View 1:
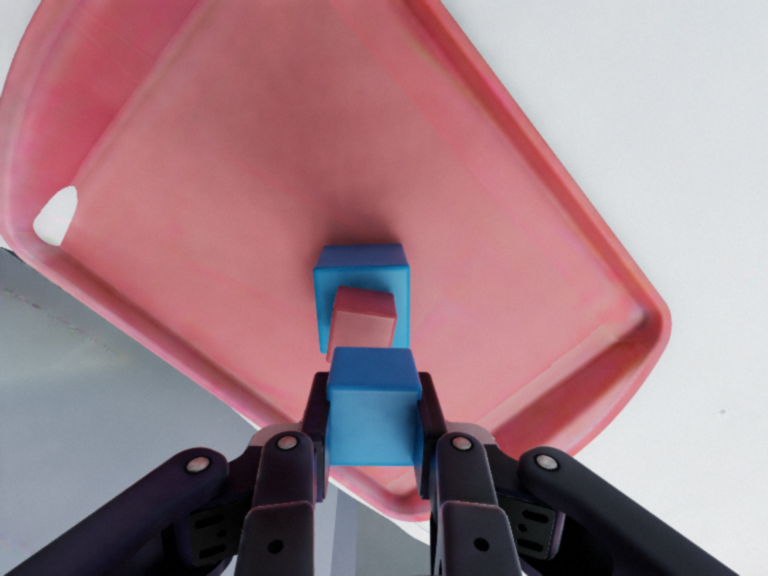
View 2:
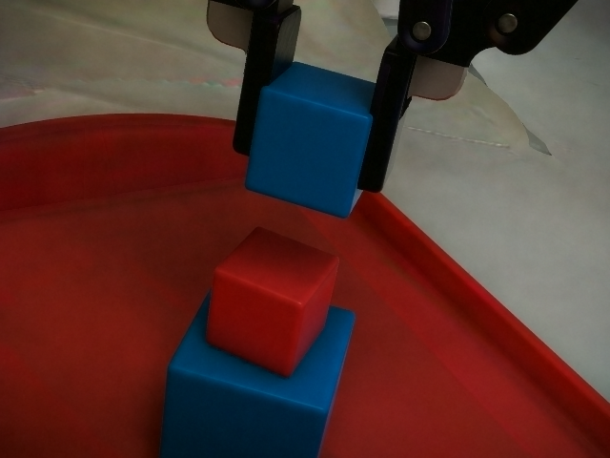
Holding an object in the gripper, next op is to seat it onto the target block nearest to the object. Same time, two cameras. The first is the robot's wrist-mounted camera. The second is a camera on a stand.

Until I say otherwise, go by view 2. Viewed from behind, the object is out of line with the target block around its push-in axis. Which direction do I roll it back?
Clockwise

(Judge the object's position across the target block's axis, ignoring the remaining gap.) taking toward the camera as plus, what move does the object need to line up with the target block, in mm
-2 mm

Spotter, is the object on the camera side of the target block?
Yes

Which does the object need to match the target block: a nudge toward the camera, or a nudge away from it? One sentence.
It needs a nudge away from the camera.

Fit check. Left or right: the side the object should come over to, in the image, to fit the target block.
Left

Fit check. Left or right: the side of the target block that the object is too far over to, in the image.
Right

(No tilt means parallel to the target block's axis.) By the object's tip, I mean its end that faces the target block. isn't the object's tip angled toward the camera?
yes
